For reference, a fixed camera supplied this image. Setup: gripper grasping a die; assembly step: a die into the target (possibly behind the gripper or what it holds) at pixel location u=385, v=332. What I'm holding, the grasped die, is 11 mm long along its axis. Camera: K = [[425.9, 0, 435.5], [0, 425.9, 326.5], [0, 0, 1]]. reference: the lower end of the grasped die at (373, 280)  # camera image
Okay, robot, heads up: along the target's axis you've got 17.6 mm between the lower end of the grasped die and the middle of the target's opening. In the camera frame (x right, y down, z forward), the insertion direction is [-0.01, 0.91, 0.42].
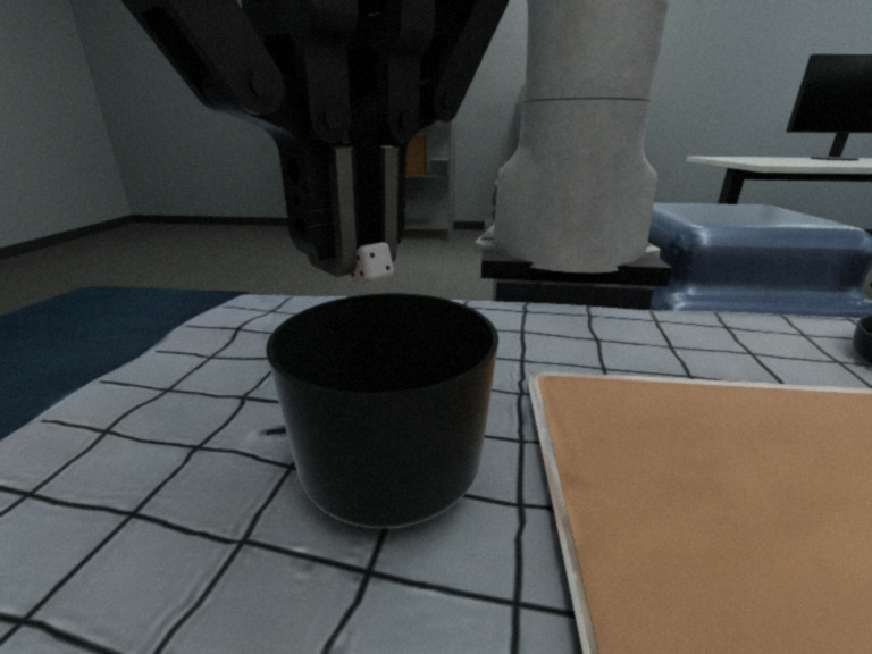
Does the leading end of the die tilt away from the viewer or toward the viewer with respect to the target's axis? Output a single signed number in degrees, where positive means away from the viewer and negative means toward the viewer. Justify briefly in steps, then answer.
Leading end at (373, 280)
10 mm back along its center line: (366, 249)
If it were straight, that would be at (371, 249)
The difference has a component of 1.7 px away from the viewer
At about 0.81 px/mm, that's 1.7 / 0.81 = 2.1 mm
Its back end leans asin(2.1 / 10) = 12° that way, so its leading end points toward the viewer
Answer: -12
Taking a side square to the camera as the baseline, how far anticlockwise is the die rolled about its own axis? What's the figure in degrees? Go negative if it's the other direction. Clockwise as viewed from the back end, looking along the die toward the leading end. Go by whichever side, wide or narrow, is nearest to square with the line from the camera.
36
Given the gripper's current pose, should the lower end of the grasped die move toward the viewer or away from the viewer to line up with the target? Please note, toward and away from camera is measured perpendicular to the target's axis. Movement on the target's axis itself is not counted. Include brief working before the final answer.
Leading end at (373, 280), target at (385, 332)
Gap along the axis ≈ 17.6 mm
Pushed straight in, it lands at (376, 329)
Its miss has a component of 4.0 px away from the viewer
Scale that way ≈ 1.26 px/mm
Offset = 4.0 / 1.26 = 3.2 mm
Answer: toward
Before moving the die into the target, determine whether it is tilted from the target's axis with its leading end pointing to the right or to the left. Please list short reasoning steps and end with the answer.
Leading end at (373, 280)
10 mm back along its center line: (366, 249)
If it were straight, that would be at (371, 249)
The difference has a component of 5.0 px to the left
At about 3.2 px/mm, that's 5.0 / 3.2 = 1.6 mm
Its back end leans asin(1.6 / 10) = 9° that way, so its leading end points to the right
Answer: right
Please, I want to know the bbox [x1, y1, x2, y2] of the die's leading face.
[349, 275, 397, 284]
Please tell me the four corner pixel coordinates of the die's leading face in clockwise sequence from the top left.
(349, 284), (376, 277), (397, 275), (369, 283)
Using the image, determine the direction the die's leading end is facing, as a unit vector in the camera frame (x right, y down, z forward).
[0.18, 0.96, 0.24]
